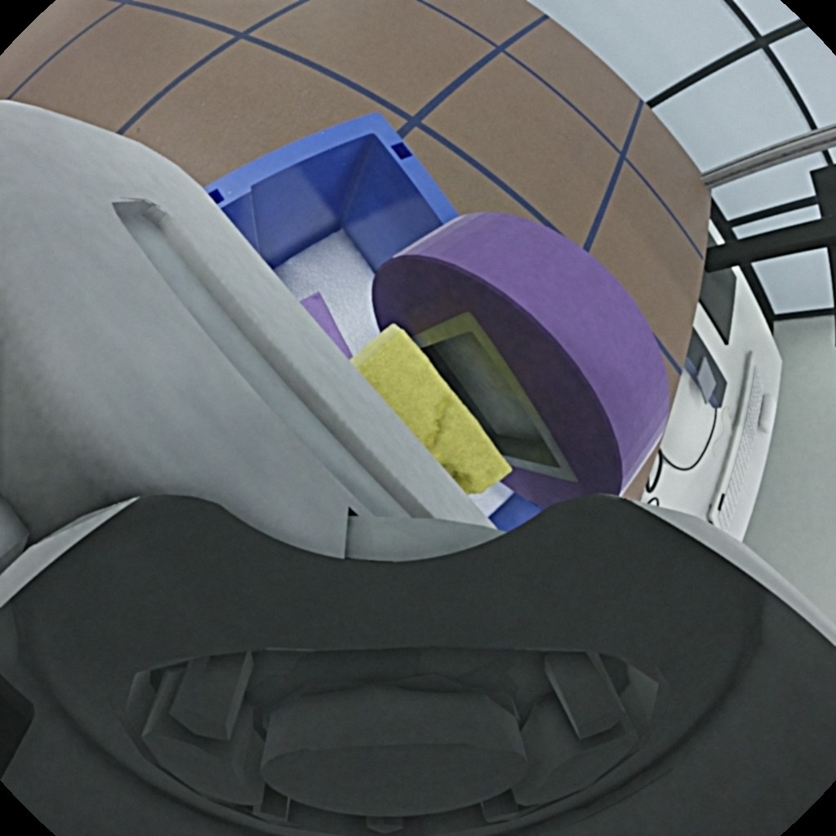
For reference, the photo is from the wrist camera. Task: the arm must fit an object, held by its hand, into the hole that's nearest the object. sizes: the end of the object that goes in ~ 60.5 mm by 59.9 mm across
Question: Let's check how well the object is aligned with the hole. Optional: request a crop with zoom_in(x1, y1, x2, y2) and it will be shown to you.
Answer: zoom_in(280, 150, 730, 600)
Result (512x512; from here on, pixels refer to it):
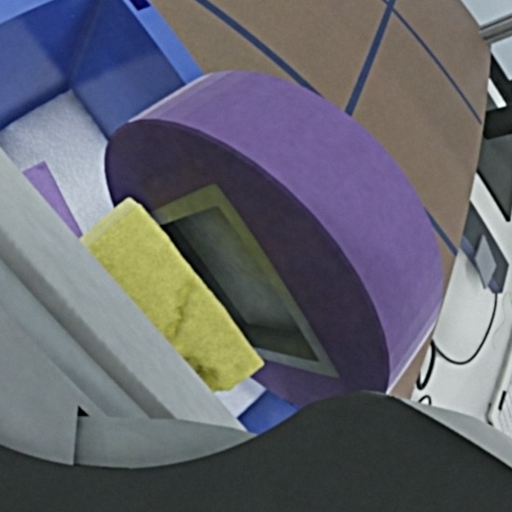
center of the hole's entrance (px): (225, 288)
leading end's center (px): (190, 267)
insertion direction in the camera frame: [0.73, -0.64, 0.24]
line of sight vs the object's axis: 89°
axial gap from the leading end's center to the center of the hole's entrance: 11.7 mm
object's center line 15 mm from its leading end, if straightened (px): (157, 295)
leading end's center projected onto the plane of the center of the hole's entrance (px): (213, 246)
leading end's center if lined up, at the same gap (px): (204, 308)

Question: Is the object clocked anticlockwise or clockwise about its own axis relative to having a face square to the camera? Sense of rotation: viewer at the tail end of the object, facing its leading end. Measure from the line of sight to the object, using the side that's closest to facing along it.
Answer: clockwise

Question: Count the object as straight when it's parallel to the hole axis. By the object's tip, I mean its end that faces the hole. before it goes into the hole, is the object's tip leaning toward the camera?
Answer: yes

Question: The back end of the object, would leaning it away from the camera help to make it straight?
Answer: No

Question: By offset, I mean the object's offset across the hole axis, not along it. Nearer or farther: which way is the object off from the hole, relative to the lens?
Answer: Nearer

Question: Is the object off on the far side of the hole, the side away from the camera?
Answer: No

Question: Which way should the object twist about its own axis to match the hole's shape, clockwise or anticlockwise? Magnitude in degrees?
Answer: 2° anticlockwise

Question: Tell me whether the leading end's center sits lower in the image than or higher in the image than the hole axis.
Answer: higher
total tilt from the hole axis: 19°
